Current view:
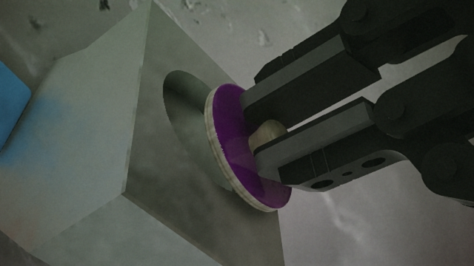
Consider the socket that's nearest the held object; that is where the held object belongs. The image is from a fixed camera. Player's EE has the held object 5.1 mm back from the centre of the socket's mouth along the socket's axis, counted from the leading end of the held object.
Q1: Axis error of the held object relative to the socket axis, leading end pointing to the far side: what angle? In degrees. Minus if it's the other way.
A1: 4
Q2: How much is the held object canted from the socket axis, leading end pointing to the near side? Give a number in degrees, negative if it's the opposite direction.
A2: -4
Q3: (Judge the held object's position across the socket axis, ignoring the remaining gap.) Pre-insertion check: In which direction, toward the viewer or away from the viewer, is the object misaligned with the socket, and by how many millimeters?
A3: Away from the viewer, 4.0 mm
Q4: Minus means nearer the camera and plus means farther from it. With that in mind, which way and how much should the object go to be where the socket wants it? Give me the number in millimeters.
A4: -4.0 mm
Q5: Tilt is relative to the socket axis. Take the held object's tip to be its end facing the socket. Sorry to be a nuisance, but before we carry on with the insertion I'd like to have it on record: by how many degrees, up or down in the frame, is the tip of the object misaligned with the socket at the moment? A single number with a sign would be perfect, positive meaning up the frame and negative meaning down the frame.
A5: +5°
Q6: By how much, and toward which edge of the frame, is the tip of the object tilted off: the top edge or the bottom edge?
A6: 5° toward the top edge
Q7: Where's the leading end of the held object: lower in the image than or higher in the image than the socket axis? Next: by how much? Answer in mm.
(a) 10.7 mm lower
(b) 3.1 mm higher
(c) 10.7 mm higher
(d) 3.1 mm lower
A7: a
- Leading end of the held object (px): [246, 148]
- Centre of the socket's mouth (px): [211, 130]
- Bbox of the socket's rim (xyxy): [162, 70, 253, 192]
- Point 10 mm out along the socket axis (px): [236, 113]
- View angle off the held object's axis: 64°
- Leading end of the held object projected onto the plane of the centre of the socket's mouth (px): [233, 156]
